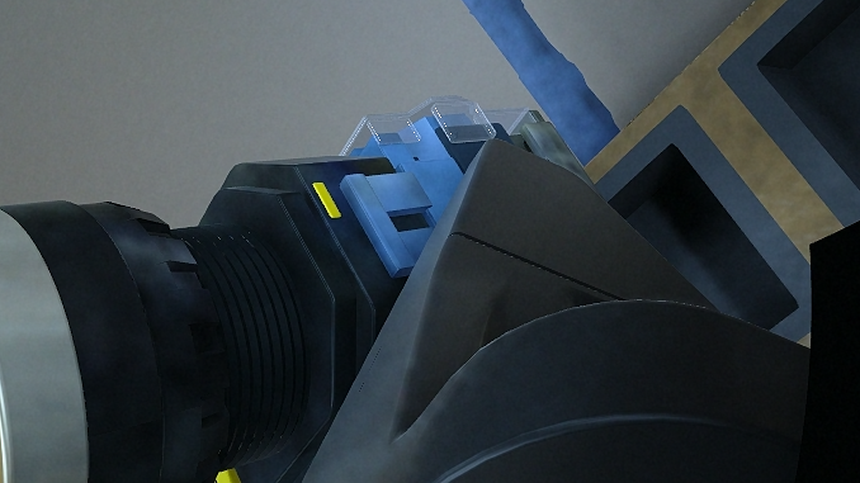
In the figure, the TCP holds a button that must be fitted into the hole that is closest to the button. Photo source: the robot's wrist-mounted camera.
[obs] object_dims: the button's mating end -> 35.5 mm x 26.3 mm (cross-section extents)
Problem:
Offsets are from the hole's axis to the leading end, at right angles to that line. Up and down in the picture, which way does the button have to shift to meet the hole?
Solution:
Down

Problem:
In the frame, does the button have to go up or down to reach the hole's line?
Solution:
It has to go down in the frame.

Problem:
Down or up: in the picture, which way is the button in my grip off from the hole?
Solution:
up

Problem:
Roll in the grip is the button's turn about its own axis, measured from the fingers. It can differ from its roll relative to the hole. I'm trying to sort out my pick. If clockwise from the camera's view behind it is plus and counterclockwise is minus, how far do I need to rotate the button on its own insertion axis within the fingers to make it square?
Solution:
-6°

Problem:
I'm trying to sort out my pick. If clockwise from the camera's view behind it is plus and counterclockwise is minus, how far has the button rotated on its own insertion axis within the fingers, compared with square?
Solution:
6°

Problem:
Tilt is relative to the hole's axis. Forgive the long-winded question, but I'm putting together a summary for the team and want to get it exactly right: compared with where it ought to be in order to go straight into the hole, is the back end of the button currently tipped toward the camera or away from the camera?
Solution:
Away
